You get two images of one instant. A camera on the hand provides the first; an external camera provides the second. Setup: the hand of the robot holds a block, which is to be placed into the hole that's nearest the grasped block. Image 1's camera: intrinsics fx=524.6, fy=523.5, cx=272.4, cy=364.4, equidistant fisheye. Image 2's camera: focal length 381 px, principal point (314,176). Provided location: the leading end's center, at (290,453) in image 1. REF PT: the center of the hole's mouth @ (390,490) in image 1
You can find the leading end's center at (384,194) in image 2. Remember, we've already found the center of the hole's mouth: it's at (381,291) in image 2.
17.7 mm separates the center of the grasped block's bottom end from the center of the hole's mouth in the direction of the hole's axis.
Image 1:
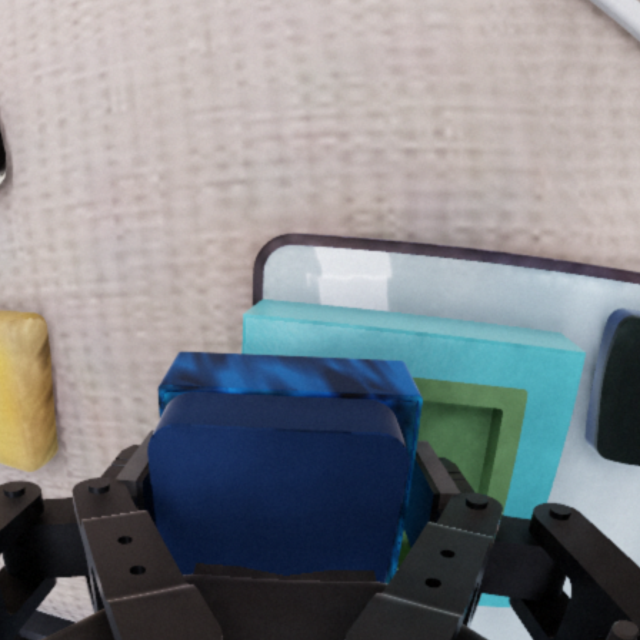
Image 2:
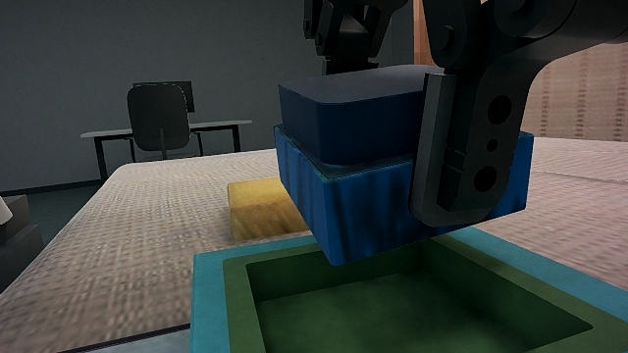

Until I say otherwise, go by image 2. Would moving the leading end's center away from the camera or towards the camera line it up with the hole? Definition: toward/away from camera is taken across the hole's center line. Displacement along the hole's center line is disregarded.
towards

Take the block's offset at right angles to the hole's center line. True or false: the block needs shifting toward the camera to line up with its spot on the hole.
True

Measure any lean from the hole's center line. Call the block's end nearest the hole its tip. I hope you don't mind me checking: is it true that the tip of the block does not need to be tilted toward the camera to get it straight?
No
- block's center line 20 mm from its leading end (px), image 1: (289,492)
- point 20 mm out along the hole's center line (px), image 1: (389,522)
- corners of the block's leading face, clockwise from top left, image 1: (177,349), (413,360), (383,537), (186,527)
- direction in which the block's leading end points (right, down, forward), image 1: [0.04, -0.38, 0.93]
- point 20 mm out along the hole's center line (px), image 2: (378,221)
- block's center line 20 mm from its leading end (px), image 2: (383,141)
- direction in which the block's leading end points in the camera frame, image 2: [0.10, 0.93, 0.36]
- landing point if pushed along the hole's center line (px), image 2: (386,241)
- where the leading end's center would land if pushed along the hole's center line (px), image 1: (300,430)

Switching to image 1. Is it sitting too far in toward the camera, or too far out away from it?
Too far in toward the camera

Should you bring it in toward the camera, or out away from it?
Out away from it
